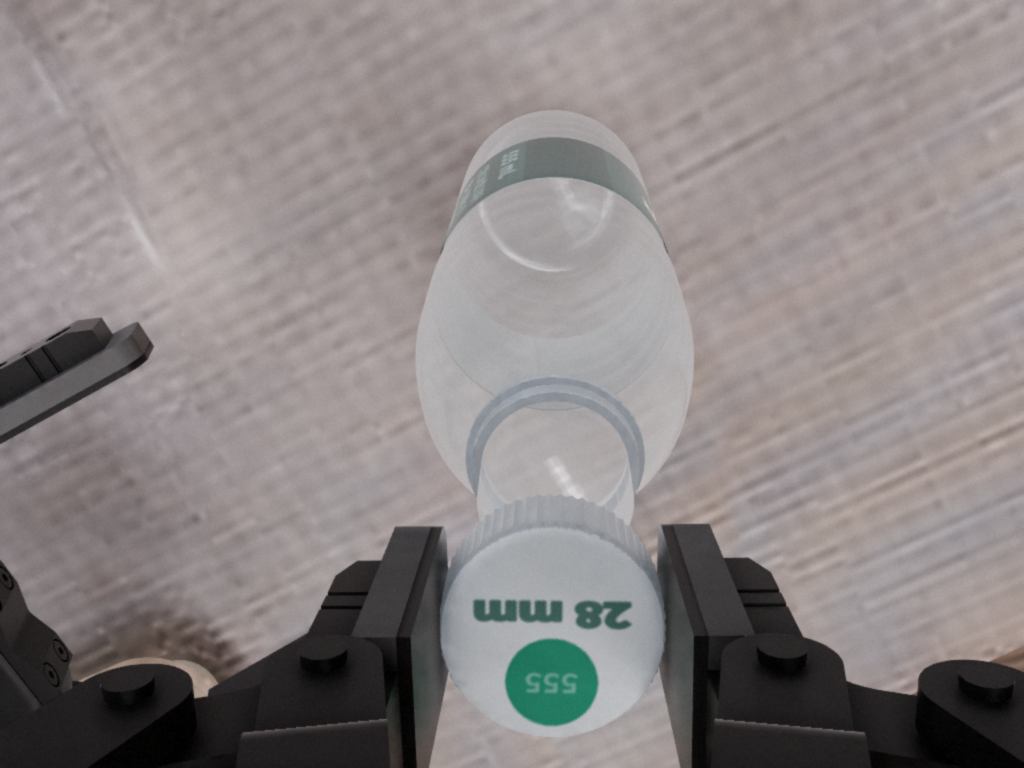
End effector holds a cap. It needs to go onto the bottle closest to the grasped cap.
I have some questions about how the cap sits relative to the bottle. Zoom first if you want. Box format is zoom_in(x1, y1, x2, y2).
zoom_in(230, 268, 730, 768)
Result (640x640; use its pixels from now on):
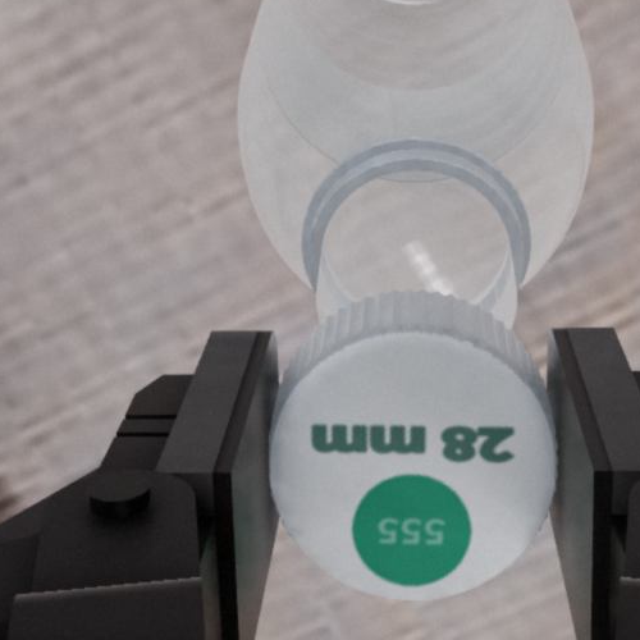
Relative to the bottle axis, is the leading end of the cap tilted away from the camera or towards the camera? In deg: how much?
11° away
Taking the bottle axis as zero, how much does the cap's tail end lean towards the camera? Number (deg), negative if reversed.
11
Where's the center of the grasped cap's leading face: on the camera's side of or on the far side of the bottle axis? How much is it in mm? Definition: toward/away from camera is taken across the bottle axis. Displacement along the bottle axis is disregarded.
1.6 mm to the far side
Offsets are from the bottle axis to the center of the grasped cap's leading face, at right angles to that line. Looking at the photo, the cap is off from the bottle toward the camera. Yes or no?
No
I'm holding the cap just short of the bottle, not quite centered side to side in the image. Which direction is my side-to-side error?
Leftward.
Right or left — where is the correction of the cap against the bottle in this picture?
Right
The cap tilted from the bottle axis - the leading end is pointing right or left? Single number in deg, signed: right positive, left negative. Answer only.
0
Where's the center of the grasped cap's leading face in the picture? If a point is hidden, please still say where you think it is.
(412, 421)
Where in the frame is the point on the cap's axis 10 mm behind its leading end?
(412, 454)
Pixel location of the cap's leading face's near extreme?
(410, 287)
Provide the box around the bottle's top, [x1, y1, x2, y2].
[316, 207, 517, 388]
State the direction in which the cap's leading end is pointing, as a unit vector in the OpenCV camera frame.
[0.03, -0.16, 0.99]
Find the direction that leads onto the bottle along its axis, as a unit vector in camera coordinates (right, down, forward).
[0.03, -0.36, 0.93]
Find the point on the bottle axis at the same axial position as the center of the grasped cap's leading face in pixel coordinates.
(418, 408)
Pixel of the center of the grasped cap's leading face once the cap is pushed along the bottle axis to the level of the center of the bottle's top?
(411, 312)
